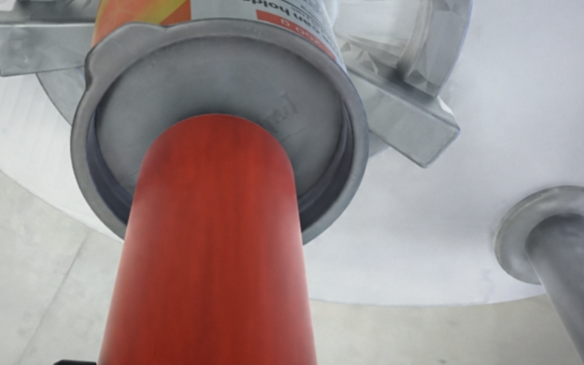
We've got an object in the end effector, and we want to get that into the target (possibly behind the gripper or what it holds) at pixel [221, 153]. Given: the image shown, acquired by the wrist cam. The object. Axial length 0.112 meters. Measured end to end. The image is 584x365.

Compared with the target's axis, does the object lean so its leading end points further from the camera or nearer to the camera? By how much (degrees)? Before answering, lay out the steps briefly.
If it were straight, the object would be seen about 36° from end-on
It's seen about 29° from end-on
Its tail end leans 36 - 29 = 7° nearer to the camera, so its leading end points further from the camera
Answer: Further, 7°
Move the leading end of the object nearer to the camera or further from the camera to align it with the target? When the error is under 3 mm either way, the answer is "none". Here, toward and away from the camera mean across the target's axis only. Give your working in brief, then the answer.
Leading end at (216, 181), target at (221, 153)
Gap along the axis ≈ 3.0 mm
Pushed straight in, it lands at (216, 173)
Its miss has a component of 19.5 px further from the camera
Scale that way ≈ 3.7 px/mm
Offset = 19.5 / 3.7 = 5.3 mm
Answer: Nearer
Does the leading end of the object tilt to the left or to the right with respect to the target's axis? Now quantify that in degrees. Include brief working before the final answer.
Leading end at (216, 181)
50 mm back along its center line: (210, 321)
If it were straight, that would be at (221, 348)
The difference has a component of 10.4 px to the left
At about 5.78 px/mm, that's 10.4 / 5.78 = 1.8 mm
Its tail end leans asin(1.8 / 50) = 2° that way, so its leading end points to the right
Answer: Right, 2°
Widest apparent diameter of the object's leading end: 154 px
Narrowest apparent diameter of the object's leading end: 134 px
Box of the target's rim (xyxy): [88, 35, 352, 255]
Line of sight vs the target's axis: 34°
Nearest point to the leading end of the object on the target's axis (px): (221, 161)
